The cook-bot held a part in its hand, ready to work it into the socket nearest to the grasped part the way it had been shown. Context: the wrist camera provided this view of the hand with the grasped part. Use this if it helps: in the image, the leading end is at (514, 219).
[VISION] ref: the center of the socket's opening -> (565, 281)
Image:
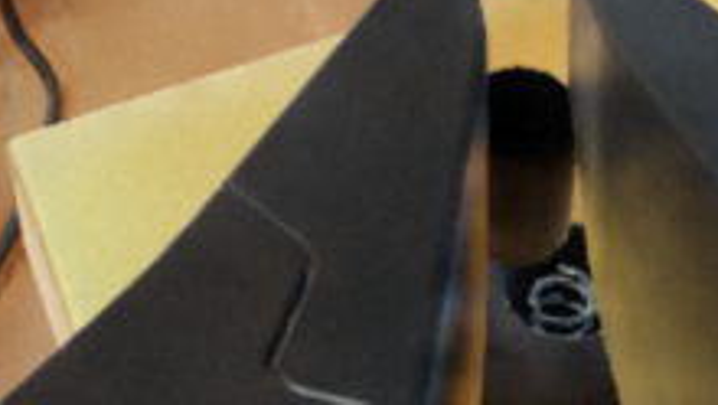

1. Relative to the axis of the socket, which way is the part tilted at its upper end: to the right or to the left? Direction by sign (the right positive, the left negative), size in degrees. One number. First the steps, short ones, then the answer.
Leading end at (514, 219)
10 mm back along its center line: (520, 134)
If it were straight, that would be at (518, 116)
The difference has a component of 3.3 px to the right
At about 15.39 px/mm, that's 3.3 / 15.39 = 0.2 mm
Its upper end leans asin(0.2 / 10) = 1° that way, so its leading end points to the left
=> 1
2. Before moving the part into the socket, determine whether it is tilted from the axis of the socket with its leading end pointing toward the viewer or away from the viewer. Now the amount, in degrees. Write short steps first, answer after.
If it were straight, the part would be seen about 41° from end-on
It's seen about 32° from end-on
Its upper end leans 41 - 32 = 9° toward the viewer, so its leading end points away from the viewer
=> 9° away
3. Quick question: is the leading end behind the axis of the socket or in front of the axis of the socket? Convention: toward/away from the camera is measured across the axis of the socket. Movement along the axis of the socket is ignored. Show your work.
Leading end at (514, 219), socket at (565, 281)
Gap along the axis ≈ 7.9 mm
Pushed straight in, it lands at (511, 295)
Its miss has a component of 19.6 px toward the viewer
Scale that way ≈ 11.44 px/mm
Offset = 19.6 / 11.44 = 1.7 mm
=> in front
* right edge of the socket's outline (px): (629, 287)
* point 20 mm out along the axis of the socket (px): (577, 79)
